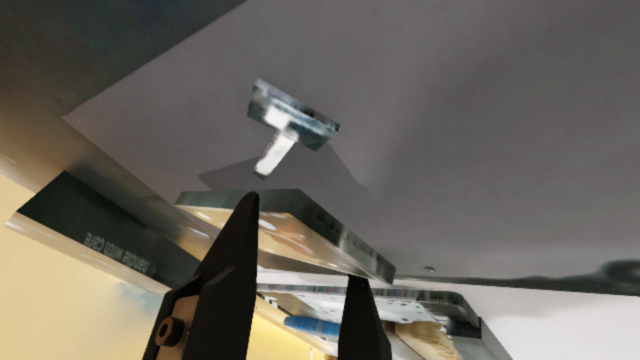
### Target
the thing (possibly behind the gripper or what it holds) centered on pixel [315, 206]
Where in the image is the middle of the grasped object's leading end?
(278, 224)
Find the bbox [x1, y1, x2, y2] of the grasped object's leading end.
[173, 186, 396, 267]
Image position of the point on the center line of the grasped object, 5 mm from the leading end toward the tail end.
(273, 234)
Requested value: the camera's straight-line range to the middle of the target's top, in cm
14.2 cm
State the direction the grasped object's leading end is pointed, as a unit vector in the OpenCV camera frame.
[0.34, -0.85, 0.40]
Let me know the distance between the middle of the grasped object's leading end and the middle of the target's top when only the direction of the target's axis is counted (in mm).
16.7
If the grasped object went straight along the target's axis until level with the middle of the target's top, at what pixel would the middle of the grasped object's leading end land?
(290, 197)
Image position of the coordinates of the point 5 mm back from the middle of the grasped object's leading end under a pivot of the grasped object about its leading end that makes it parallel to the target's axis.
(274, 233)
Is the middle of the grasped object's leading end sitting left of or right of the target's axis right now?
left
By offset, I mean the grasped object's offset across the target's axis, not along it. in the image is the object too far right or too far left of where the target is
too far left
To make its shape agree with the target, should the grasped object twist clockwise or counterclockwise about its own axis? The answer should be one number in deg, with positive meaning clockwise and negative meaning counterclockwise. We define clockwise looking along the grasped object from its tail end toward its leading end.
4
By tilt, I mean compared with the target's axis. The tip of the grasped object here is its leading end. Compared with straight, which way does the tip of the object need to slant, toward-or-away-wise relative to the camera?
Away from the camera
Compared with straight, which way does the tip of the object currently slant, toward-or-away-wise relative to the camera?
Toward the camera
